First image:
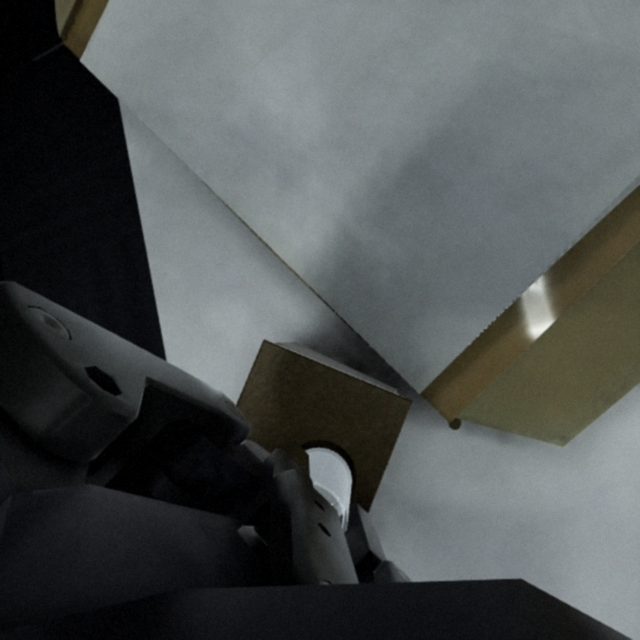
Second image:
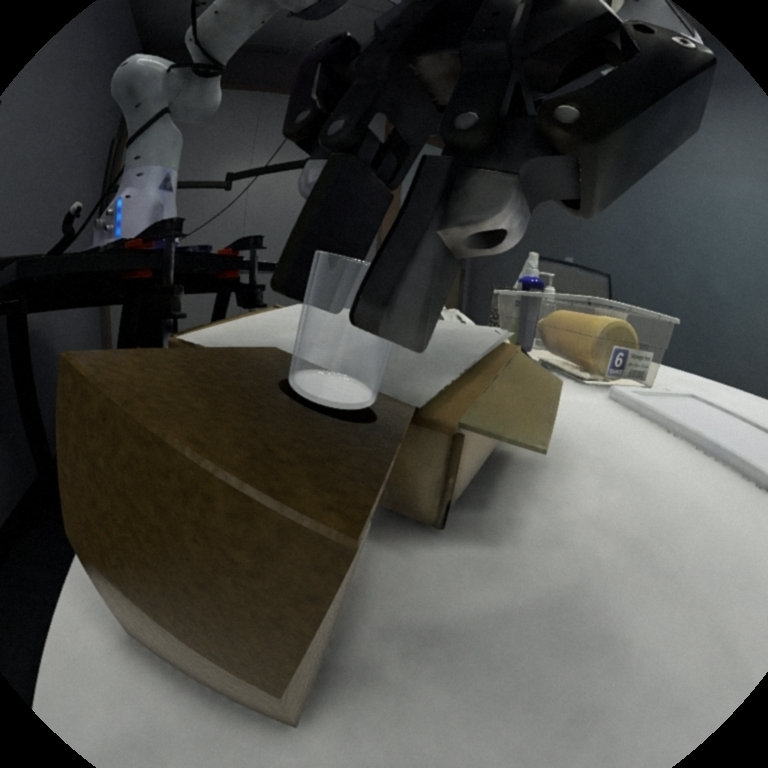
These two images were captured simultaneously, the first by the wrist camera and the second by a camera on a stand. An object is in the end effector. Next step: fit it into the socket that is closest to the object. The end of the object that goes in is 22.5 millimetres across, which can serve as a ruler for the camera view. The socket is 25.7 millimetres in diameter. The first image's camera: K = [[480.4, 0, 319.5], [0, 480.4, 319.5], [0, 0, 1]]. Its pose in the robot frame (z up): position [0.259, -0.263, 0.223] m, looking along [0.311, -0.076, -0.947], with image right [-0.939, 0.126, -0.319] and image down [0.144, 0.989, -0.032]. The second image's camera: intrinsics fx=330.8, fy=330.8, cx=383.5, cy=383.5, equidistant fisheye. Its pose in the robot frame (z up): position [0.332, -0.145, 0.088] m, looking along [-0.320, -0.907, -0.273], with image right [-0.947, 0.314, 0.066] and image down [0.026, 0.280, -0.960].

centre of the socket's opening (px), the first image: (319, 477)
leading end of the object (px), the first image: (320, 478)
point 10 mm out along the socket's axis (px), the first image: (319, 484)
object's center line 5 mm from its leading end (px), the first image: (318, 483)
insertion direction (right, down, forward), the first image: [0.00, 0.08, 1.00]
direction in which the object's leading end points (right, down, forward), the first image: [0.12, -0.05, 0.99]
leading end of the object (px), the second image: (332, 389)
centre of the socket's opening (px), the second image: (328, 399)
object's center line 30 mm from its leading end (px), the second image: (364, 267)
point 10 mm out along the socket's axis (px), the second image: (342, 361)
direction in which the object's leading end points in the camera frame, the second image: [-0.28, 0.91, 0.31]
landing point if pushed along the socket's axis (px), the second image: (328, 399)
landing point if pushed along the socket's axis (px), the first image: (320, 476)
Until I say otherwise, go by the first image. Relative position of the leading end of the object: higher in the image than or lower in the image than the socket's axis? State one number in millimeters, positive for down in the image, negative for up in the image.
-0.3
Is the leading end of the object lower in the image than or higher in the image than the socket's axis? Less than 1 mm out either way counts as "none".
none
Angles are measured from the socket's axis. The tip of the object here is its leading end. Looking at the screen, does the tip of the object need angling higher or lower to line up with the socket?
Lower
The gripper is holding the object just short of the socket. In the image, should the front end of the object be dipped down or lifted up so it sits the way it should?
down
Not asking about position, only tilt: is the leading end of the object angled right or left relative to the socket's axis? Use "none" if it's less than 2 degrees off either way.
right
